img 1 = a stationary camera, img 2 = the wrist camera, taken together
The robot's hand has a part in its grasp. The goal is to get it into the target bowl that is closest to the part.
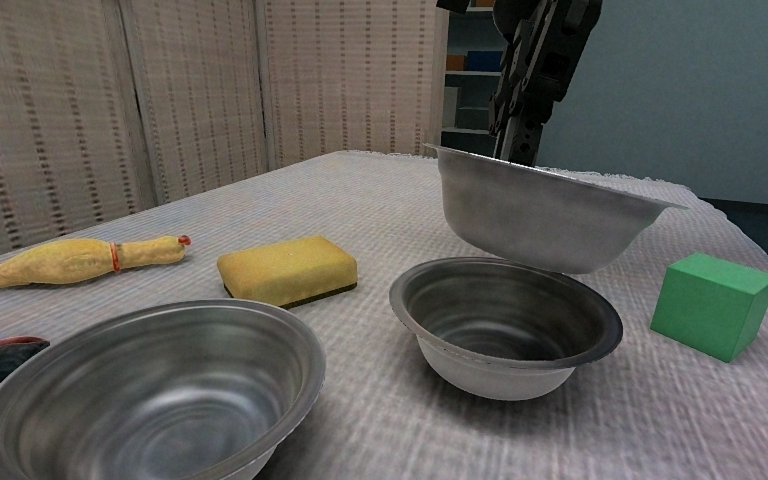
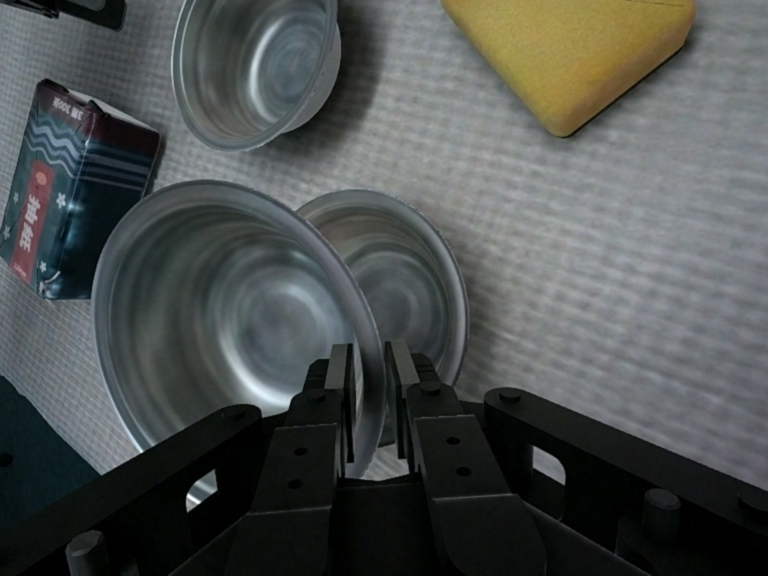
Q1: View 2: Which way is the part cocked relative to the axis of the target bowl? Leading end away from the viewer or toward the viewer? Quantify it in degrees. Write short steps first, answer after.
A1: Leading end at [286, 329]
30 mm back along its center line: [245, 350]
If it were straight, that would be at [236, 335]
The difference has a component of 5.2 px toward the viewer
At about 1.8 px/mm, that's 5.2 / 1.8 = 2.9 mm
Its tail end leans asin(2.9 / 30) = 6° that way, so its leading end points away from the viewer
Answer: away, 6°

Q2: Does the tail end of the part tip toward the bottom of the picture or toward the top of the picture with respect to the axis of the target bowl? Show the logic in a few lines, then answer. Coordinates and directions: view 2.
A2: Leading end at [286, 329]
30 mm back along its center line: [245, 350]
If it were straight, that would be at [236, 335]
The difference has a component of 16.2 px toward the bottom of the picture
At about 2.49 px/mm, that's 16.2 / 2.49 = 6.5 mm
Its tail end leans asin(6.5 / 30) = 13° that way, so its leading end points toward the top of the picture
Answer: down

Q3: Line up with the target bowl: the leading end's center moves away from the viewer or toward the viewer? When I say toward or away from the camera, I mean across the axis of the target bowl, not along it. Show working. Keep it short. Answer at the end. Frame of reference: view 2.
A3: View 2: leading end at [286, 329], target bowl at [344, 318]
View 1: leading end at [518, 252], target bowl at [499, 299]
Let g be the gap along the axis, d the offset away from view 2's camera, and s the offset downward in view 2
s ≈ 3.0 mm
In view 2 it looks 27.1 mm out along the axis: 0.56 g + 0.83 d - 0.01 s = 27.1
In view 1 it looks 27.6 mm out along the axis: 0.89 g - 0.41 d + 0.19 s = 27.6
Solving: g = 34.7 mm, d = 9.3 mm
Answer: toward
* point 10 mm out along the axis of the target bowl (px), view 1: [501, 284]
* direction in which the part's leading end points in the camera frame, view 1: [-0.23, 0.95, 0.22]
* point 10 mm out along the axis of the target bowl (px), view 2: [333, 319]
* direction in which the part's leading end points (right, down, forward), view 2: [0.37, -0.20, 0.91]
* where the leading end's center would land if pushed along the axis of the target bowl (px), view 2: [330, 325]
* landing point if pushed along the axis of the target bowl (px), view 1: [510, 307]

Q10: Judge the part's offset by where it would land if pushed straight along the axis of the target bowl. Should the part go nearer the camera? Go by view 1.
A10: No

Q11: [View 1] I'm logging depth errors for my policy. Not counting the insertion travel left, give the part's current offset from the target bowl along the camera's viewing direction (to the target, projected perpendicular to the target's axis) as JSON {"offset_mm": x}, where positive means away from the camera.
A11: {"offset_mm": -7.2}
